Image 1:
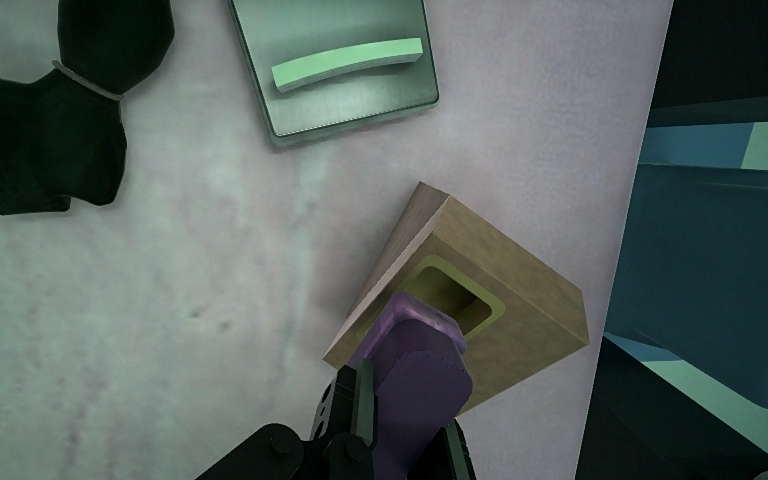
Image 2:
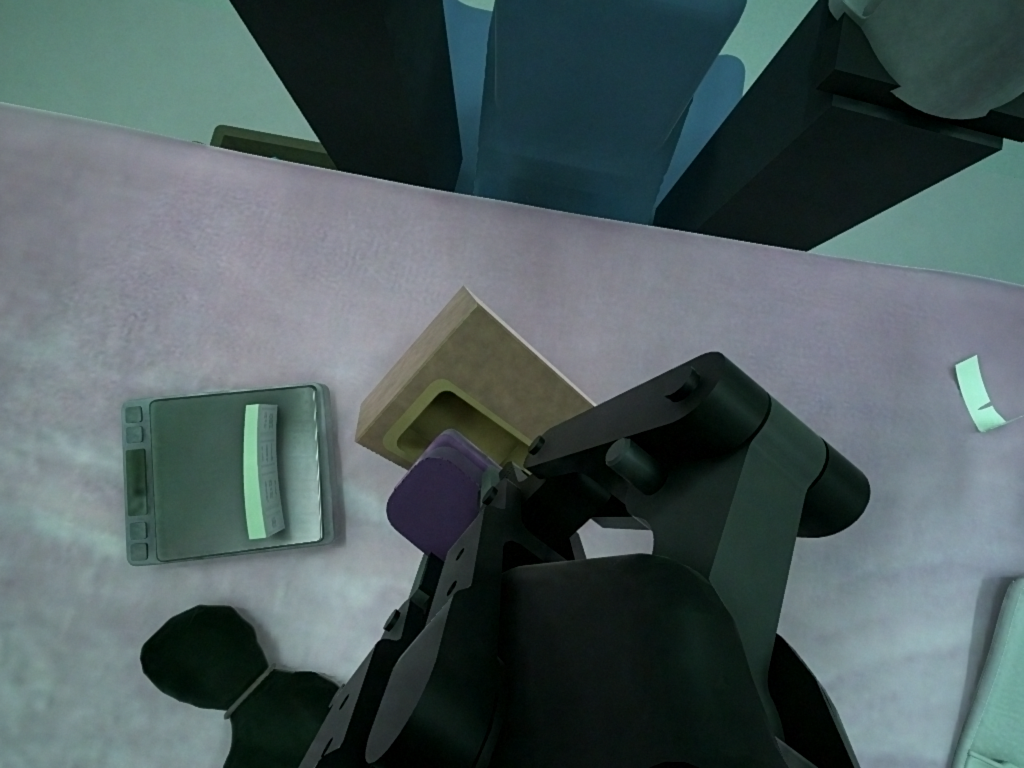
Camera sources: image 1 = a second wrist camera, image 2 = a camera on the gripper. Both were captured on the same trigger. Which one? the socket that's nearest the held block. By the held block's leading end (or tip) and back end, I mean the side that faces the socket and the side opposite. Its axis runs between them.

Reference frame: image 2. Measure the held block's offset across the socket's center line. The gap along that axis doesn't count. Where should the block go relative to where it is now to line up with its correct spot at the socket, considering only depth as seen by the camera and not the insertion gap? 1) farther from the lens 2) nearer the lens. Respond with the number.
2

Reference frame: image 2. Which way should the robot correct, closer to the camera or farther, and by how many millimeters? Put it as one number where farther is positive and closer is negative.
-7 mm

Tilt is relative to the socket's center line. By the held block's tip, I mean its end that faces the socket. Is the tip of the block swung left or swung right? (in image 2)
It's swung right.

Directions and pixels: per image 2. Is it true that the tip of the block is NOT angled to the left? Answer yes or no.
yes

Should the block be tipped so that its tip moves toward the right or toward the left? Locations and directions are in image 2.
Its tip should move toward the left.

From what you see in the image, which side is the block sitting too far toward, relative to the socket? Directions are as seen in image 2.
The left

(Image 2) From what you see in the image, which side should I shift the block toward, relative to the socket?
The right

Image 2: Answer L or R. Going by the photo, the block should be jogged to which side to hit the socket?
R

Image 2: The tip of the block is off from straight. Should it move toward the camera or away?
toward
